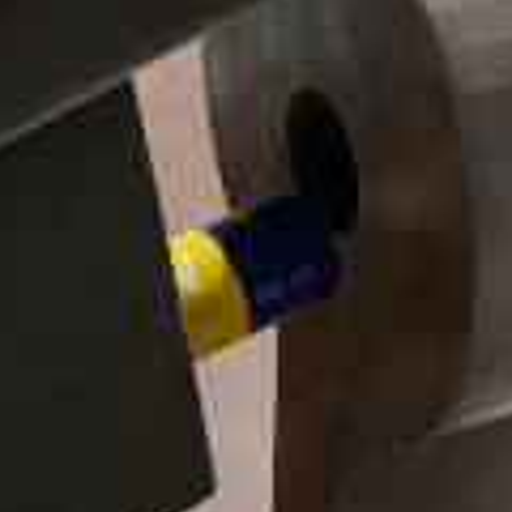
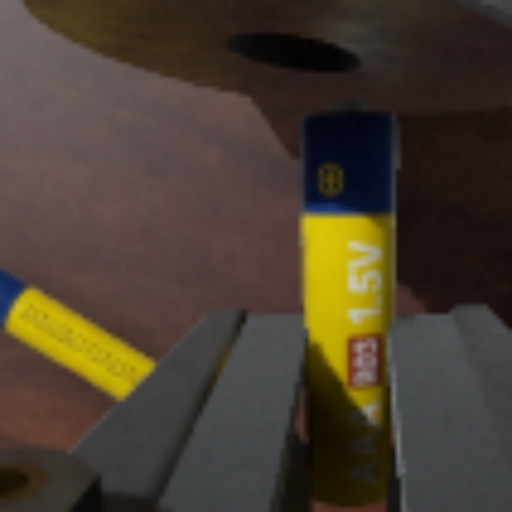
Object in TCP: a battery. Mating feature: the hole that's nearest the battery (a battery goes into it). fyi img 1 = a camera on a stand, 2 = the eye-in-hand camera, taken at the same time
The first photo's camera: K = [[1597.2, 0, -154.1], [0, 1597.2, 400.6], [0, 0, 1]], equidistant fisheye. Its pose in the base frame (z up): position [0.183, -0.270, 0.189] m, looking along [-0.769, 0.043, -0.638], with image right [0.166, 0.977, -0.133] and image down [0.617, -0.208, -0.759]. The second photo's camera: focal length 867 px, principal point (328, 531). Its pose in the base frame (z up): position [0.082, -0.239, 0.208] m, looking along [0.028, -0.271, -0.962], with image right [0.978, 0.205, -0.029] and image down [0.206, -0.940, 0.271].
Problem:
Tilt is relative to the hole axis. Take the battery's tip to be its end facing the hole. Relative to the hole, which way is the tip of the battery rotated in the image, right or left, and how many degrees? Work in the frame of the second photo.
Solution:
Left, 7.8 degrees
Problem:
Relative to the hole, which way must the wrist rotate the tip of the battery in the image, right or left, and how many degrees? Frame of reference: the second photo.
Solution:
Right, 7.8 degrees
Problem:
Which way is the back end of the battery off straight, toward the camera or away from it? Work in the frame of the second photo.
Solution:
Away from the camera, by 6.2°.
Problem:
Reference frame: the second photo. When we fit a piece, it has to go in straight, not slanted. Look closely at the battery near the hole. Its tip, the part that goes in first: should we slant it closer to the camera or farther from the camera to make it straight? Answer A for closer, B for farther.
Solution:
B
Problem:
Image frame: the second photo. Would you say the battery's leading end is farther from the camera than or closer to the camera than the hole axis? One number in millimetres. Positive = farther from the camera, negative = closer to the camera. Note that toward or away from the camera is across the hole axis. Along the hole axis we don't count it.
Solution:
3
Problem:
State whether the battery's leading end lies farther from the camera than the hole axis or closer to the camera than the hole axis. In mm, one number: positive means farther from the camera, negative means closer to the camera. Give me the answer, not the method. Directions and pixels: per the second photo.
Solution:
3
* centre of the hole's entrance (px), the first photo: (321, 161)
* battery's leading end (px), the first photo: (322, 235)
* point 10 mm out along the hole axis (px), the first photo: (221, 185)
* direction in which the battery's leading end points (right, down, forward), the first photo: [0.90, -0.42, 0.13]
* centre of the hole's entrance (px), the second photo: (293, 53)
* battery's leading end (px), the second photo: (348, 100)
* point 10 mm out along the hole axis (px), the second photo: (282, 160)
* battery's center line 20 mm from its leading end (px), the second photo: (348, 295)
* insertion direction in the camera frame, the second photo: [0.12, -0.95, -0.27]
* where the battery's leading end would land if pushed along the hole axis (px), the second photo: (352, 70)
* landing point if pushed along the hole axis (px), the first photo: (350, 228)
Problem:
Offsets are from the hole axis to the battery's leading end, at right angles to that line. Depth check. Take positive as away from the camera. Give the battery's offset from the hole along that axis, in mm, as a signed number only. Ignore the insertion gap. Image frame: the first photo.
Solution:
-3
